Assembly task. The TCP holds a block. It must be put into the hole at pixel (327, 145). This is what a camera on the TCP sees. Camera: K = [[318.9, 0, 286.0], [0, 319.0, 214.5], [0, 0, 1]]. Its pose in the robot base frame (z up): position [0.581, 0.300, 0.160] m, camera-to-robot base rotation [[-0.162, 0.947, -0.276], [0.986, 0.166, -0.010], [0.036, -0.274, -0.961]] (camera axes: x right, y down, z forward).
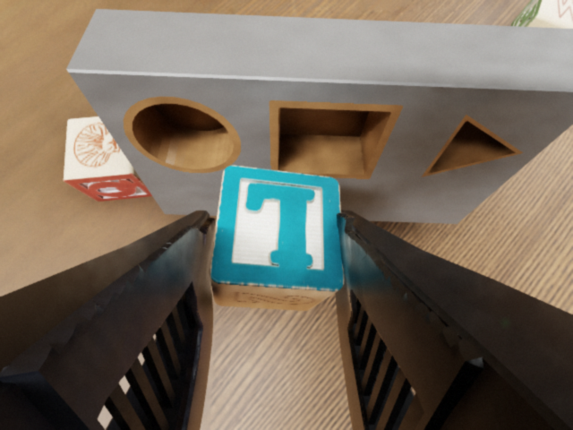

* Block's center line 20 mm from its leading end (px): (272, 261)
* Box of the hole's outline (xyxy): [278, 107, 391, 175]
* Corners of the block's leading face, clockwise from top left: (225, 163), (338, 176), (311, 221), (225, 213)
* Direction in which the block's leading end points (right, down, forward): [0.03, -0.90, 0.43]
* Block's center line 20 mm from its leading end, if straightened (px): (272, 260)
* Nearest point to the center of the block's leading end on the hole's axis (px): (329, 196)
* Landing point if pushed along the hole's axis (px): (277, 147)
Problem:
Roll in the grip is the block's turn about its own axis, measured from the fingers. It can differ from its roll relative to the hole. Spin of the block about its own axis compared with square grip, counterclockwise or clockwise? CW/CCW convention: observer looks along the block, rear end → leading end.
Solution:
Clockwise
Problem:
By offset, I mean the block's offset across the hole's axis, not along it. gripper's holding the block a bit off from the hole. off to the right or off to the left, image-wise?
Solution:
to the left
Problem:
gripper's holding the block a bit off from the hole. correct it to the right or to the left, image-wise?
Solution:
to the right
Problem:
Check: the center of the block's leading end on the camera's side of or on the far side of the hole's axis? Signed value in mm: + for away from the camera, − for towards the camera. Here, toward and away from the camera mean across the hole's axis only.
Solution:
0.3
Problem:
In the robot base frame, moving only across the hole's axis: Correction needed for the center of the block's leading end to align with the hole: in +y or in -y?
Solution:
+y
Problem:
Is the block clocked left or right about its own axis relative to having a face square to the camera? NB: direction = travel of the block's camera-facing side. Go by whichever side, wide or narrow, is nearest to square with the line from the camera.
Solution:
Right
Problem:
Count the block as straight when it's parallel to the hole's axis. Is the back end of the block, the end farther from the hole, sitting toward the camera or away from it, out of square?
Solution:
Away from it
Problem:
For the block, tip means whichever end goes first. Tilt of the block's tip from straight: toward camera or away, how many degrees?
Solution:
Toward, 1.8°
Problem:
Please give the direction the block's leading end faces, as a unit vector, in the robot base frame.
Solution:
[-0.98, -0.13, -0.16]
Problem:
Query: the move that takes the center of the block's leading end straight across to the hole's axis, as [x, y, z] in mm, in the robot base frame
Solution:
[-2.4, 15.9, 1.6]
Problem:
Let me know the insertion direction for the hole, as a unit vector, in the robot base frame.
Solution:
[-0.97, -0.13, -0.20]
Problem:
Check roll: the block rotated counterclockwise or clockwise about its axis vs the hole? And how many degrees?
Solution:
8.4 degrees clockwise
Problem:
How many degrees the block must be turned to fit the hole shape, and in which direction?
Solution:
8.4° counterclockwise
